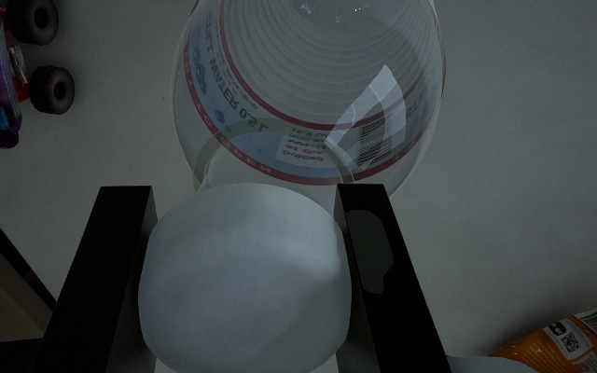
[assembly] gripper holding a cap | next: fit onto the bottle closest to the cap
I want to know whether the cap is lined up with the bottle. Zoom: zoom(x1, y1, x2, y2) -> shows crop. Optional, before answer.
zoom(90, 63, 400, 373)
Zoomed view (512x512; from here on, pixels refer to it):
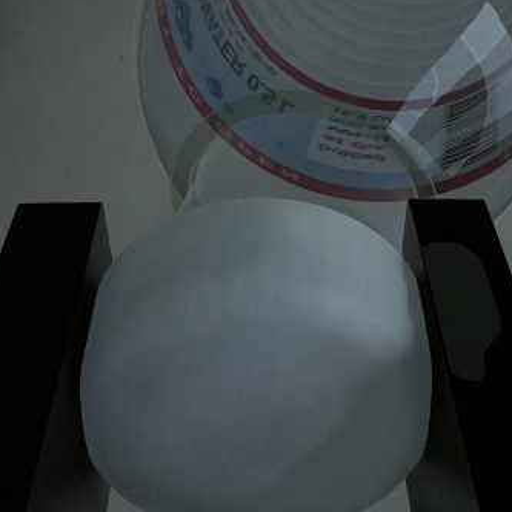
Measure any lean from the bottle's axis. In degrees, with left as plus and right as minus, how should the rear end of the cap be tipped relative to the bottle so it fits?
+12°
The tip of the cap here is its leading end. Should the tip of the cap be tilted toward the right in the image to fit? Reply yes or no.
yes
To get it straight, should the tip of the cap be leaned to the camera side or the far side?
Lean it 5° to the camera side.
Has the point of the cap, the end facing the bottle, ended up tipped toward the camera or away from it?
Away from it
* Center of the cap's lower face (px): (261, 329)
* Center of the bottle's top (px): (280, 280)
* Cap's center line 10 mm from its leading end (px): (260, 420)
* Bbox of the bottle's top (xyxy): [162, 180, 400, 364]
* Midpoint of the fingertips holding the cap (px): (261, 297)
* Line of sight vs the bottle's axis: 43°
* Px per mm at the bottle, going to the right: 10.8
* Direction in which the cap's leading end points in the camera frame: [-0.07, -0.57, 0.82]
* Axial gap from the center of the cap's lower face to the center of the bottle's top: 0.62 cm
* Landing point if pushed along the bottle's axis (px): (277, 282)
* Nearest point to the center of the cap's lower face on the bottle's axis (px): (265, 327)
